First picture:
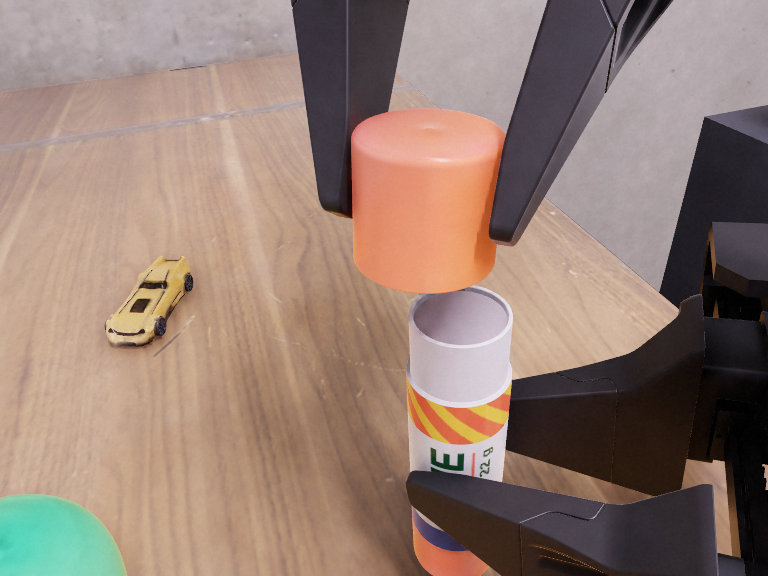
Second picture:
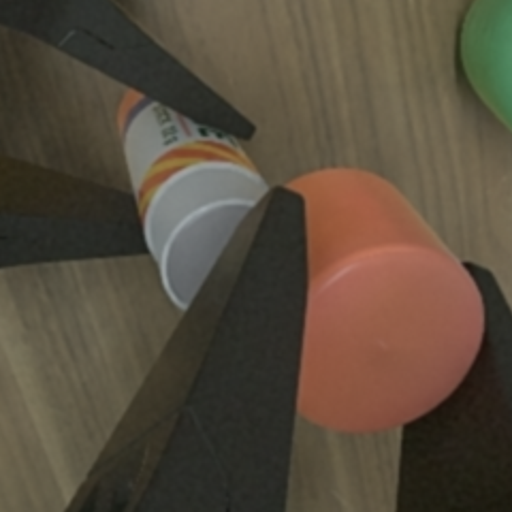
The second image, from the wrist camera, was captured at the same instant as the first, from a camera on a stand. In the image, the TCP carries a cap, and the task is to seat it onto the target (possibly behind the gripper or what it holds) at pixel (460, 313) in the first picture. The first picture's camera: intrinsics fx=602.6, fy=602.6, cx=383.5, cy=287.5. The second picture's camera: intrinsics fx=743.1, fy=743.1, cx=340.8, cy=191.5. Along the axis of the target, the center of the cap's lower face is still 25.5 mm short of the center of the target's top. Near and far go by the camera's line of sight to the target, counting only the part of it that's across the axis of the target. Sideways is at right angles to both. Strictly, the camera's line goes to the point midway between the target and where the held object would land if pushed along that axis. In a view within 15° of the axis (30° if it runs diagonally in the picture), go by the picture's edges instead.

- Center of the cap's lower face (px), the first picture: (423,255)
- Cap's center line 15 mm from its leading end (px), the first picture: (426,183)
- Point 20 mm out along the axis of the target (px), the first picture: (461,240)
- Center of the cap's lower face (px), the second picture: (331,252)
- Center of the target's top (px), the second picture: (230,262)
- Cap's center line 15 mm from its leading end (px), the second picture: (361,305)
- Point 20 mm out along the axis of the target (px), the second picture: (255,319)
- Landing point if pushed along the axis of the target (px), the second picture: (286,191)
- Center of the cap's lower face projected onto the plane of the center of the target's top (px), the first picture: (425,353)
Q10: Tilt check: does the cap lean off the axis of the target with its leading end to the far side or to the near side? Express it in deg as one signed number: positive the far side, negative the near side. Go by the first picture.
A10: -2
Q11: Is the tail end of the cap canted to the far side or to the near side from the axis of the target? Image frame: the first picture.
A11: Far side
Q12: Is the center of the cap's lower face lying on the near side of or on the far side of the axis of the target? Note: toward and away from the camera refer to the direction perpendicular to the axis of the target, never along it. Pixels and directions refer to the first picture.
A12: Near side
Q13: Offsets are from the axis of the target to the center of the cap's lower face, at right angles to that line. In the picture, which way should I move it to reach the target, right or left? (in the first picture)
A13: right
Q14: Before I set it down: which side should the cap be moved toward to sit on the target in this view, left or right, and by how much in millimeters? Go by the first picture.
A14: Right, 8 millimeters
